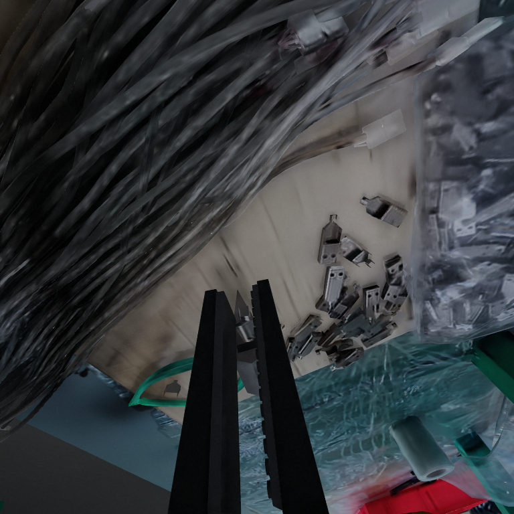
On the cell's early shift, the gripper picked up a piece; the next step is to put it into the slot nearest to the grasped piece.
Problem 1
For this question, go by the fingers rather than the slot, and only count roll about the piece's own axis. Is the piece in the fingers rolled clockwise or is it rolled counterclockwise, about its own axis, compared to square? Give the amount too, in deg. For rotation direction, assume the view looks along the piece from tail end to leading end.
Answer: counterclockwise, 1°

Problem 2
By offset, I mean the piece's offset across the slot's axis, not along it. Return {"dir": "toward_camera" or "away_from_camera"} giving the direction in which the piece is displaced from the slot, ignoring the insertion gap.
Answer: {"dir": "toward_camera"}

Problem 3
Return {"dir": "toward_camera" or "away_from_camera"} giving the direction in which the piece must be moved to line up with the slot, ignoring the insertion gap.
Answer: {"dir": "away_from_camera"}

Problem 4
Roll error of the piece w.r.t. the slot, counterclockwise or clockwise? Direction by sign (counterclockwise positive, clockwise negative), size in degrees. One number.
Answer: -6

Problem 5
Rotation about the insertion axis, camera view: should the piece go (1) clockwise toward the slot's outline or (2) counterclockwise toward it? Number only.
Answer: 2

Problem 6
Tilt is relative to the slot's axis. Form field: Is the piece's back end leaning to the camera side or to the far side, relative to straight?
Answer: The back end leans 20° to the camera side.

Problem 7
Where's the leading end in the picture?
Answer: (255, 336)

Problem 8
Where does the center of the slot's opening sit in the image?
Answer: (248, 345)

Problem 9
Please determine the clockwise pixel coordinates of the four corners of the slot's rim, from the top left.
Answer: (236, 345), (258, 338), (260, 346), (237, 353)

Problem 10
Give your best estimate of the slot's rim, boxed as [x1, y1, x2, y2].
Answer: [236, 338, 260, 353]

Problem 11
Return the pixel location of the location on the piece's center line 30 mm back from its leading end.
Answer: (245, 315)

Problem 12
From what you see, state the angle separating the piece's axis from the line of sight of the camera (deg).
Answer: 18°

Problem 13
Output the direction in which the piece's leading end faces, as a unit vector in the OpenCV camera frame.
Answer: [0.14, 0.54, 0.83]

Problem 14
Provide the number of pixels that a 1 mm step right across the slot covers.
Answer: 1.8

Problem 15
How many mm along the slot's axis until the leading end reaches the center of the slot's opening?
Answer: 11.7 mm

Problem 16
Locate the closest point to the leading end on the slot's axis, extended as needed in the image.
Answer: (243, 332)

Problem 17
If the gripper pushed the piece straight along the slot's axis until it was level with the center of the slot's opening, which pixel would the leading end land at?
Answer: (259, 349)

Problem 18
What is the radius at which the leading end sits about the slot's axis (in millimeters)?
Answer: 7.1 mm
